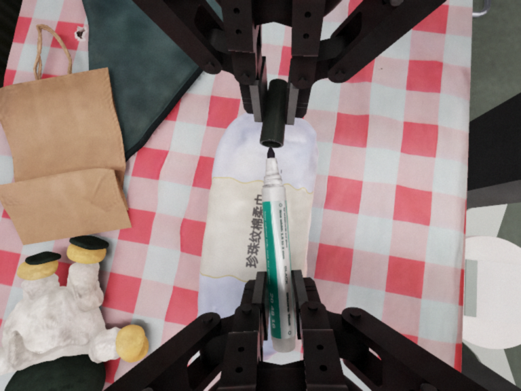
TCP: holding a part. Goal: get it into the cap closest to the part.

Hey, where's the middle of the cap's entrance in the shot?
(271, 144)
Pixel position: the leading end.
(270, 147)
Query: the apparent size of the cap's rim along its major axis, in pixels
19 px
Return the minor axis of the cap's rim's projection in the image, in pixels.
6 px
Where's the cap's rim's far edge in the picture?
(271, 147)
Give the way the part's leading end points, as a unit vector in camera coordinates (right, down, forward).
[-0.07, -1.00, 0.06]
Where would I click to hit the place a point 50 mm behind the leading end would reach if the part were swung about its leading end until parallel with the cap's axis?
(261, 223)
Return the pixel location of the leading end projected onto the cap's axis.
(270, 149)
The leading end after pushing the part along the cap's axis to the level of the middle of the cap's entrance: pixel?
(271, 142)
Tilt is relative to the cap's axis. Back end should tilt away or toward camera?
toward
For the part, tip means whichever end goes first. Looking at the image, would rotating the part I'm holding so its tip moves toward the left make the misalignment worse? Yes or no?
Yes
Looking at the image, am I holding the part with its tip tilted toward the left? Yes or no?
Yes
